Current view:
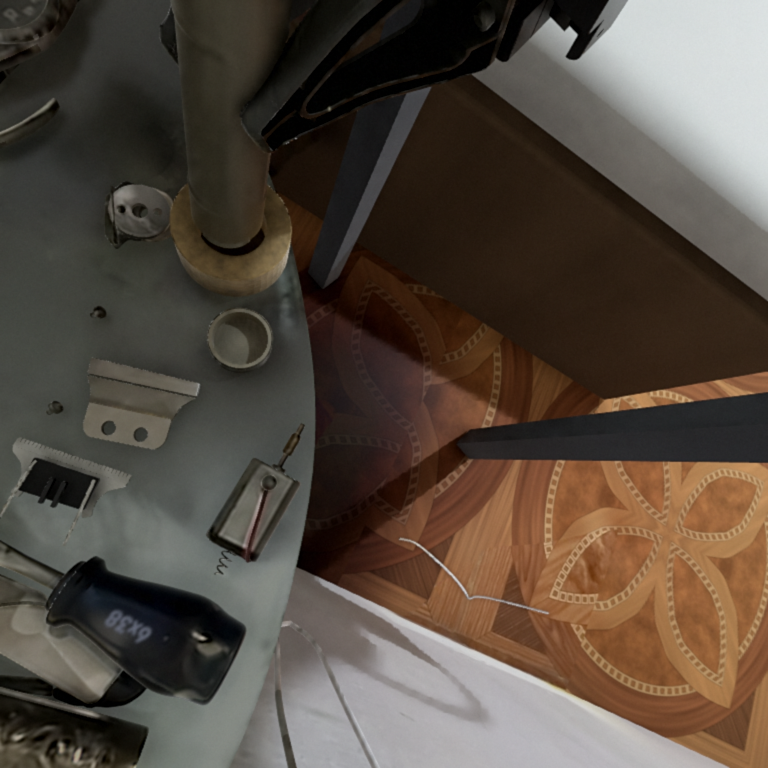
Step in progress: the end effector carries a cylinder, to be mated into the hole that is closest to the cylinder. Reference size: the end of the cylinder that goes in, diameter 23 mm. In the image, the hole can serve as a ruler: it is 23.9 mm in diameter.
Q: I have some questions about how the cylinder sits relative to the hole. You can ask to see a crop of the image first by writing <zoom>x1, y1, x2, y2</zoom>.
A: <zoom>90, 50, 420, 380</zoom>
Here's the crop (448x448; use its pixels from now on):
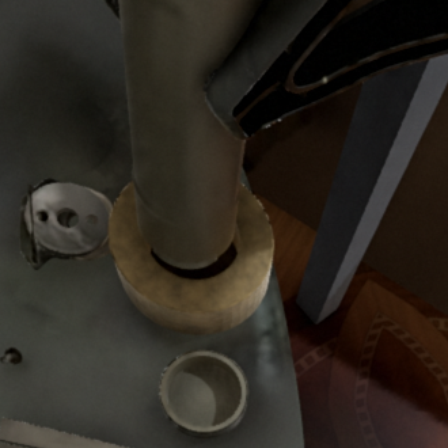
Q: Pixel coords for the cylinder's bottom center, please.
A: (186, 237)
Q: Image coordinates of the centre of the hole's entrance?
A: (193, 236)
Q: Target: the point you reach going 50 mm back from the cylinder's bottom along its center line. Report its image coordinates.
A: (190, 81)
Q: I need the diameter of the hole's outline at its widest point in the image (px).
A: 97 px
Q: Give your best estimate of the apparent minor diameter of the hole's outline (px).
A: 84 px
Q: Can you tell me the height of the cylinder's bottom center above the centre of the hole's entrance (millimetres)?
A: 2.3 mm
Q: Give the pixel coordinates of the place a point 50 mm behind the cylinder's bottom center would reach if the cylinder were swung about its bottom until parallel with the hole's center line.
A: (172, 110)
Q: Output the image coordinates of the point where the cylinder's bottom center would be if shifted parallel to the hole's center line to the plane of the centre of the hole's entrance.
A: (186, 241)
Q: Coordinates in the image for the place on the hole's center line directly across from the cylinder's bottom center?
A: (193, 232)
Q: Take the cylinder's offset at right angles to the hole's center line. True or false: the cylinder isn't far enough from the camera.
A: True
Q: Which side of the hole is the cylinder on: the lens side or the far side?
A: the lens side
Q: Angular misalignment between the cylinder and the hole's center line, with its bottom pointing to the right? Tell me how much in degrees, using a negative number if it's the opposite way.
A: -4.2
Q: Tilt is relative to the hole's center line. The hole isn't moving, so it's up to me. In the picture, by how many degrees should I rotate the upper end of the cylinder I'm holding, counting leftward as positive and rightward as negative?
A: 4.2°
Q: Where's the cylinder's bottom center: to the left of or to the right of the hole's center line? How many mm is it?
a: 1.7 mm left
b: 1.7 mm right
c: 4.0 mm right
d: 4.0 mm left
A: a
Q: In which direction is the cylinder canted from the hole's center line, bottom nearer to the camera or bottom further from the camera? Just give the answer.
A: Nearer
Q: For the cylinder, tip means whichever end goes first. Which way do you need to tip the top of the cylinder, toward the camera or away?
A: toward
